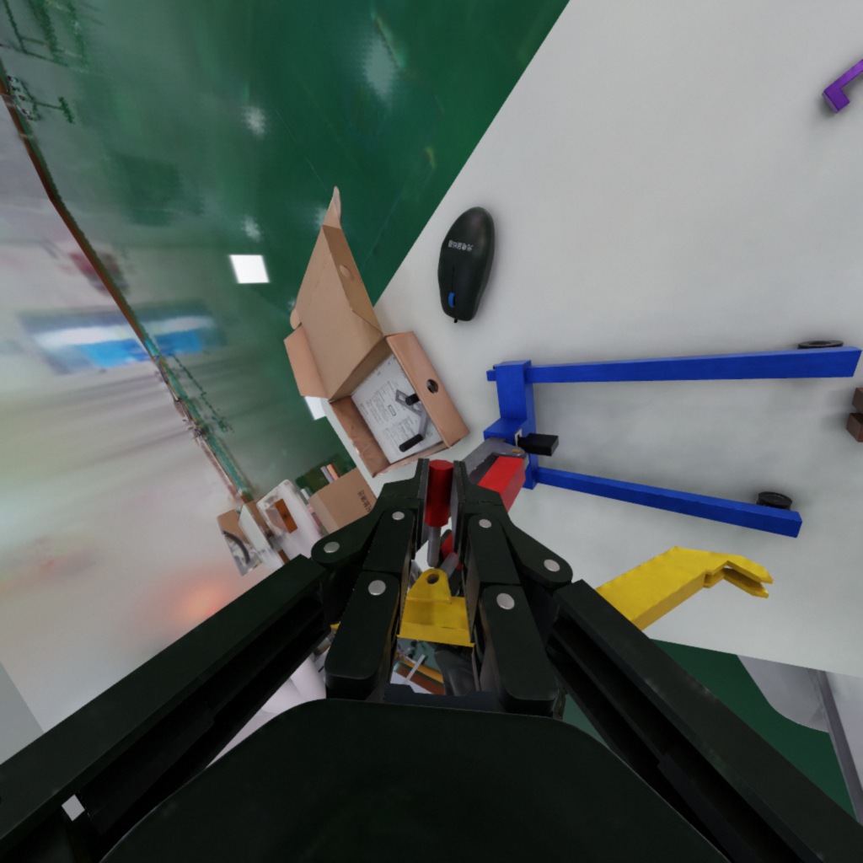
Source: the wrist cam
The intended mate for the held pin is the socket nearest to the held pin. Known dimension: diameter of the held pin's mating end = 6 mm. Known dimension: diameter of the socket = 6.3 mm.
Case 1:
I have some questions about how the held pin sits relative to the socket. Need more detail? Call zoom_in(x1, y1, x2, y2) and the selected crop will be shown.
zoom_in(370, 510, 480, 620)
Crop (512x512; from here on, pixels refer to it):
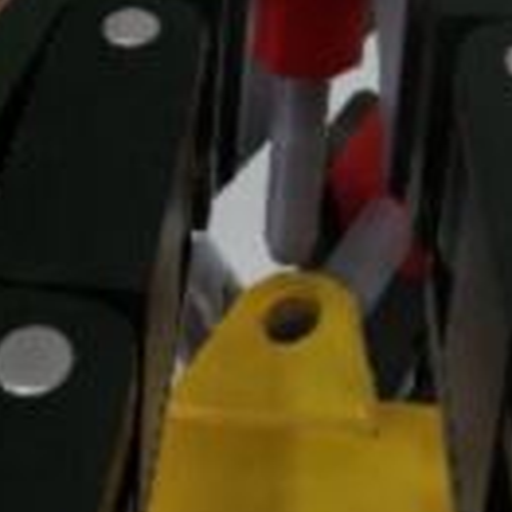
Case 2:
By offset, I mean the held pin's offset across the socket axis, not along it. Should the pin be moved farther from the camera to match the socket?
Yes
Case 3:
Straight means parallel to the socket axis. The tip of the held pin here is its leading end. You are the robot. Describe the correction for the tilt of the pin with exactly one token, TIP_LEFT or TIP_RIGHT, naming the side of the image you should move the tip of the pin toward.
TIP_RIGHT
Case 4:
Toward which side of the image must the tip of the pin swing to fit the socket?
Right
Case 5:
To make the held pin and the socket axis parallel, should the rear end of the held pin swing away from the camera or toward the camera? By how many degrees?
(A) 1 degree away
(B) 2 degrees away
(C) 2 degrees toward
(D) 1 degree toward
C
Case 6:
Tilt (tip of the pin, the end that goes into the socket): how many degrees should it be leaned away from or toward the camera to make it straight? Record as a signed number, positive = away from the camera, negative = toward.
2°
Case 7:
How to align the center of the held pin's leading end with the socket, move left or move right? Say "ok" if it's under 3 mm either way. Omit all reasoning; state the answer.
ok
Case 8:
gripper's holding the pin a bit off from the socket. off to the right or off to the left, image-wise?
to the right
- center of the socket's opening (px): (289, 316)
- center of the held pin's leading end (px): (288, 252)
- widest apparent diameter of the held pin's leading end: 48 px
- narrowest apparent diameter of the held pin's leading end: 34 px
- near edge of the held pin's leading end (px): (293, 270)
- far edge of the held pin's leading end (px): (284, 235)
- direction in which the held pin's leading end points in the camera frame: [-0.07, 0.96, 0.26]
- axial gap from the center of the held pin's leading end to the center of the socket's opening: 11.5 mm
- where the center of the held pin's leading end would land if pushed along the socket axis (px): (307, 328)
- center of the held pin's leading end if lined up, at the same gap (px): (270, 241)
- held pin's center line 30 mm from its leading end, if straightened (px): (236, 34)
